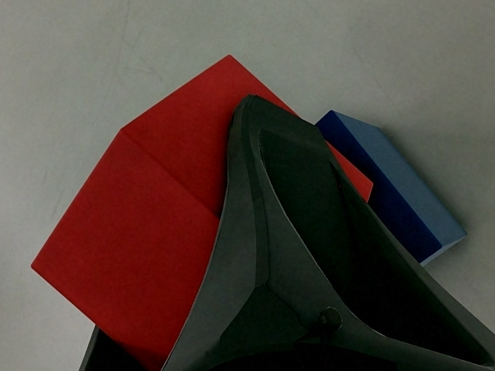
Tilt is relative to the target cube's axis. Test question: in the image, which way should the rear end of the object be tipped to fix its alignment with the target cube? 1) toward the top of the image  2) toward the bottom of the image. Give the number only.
1

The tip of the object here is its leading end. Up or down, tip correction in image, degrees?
Down 29°

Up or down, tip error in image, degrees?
Up 29°

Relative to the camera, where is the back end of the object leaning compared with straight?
Toward the camera

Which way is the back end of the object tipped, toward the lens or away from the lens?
Toward the lens

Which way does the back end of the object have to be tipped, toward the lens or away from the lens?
Away from the lens

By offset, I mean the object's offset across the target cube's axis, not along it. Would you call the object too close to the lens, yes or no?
No

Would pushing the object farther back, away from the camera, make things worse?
Yes

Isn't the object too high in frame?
Yes

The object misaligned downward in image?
No

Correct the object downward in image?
Yes
